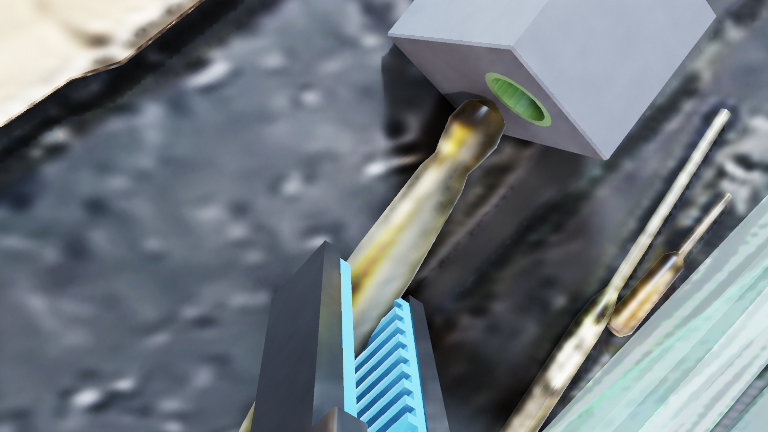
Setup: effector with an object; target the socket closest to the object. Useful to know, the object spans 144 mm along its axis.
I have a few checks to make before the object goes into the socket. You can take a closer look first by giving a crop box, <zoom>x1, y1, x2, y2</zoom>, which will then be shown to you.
<zoom>370, 10, 640, 280</zoom>
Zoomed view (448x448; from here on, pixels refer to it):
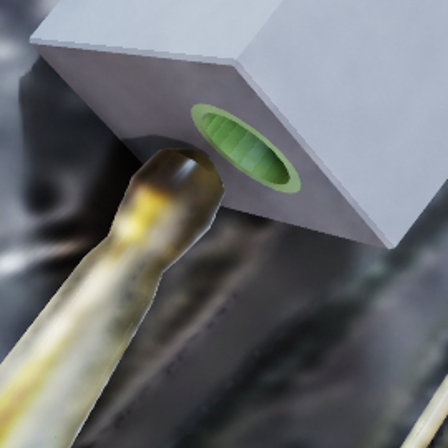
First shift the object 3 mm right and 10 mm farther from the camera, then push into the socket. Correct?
No. That move goes the wrong way. Tilt the object's back end 3 degrees left, pivoting on its leading end. Shift the object 3 mm right and 10 mm closer to the camera. Then guide it straight in.
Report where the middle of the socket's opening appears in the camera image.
(245, 149)
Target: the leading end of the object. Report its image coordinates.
(201, 159)
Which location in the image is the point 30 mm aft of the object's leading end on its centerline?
(58, 365)
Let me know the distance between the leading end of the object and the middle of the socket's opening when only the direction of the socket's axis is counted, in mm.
1 mm
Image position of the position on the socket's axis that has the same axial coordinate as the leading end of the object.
(238, 157)
